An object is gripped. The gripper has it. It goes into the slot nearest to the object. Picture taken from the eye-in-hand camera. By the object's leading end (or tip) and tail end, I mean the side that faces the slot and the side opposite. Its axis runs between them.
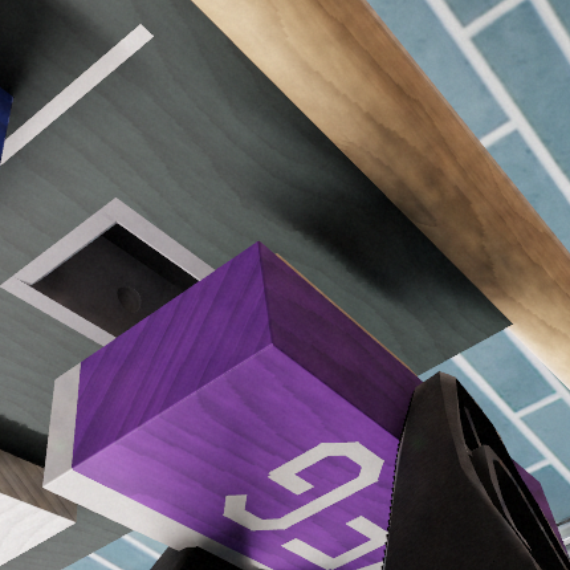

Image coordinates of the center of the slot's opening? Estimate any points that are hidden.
(164, 314)

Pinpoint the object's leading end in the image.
(310, 336)

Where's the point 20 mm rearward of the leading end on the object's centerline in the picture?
(329, 437)

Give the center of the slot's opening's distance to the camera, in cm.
15.1 cm

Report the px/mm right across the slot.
5.6

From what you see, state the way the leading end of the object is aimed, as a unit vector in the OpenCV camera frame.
[-0.13, -0.67, 0.73]

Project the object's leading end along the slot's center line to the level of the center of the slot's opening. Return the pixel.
(299, 273)

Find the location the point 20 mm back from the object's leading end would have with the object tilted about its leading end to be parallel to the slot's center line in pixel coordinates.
(330, 440)

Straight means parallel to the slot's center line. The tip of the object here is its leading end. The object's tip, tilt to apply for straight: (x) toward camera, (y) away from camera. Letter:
x

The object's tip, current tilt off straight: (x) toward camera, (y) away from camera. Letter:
y

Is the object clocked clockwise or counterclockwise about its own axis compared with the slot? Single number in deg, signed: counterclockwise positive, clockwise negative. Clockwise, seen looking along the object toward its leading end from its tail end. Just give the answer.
-0.6

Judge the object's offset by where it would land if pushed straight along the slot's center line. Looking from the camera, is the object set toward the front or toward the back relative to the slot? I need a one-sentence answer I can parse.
It is set toward the front.

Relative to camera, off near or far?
Near

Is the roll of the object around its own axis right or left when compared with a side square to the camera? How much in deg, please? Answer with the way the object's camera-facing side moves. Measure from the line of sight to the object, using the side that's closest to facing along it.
30.0° left

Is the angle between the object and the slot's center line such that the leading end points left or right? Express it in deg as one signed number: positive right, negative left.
+0.4
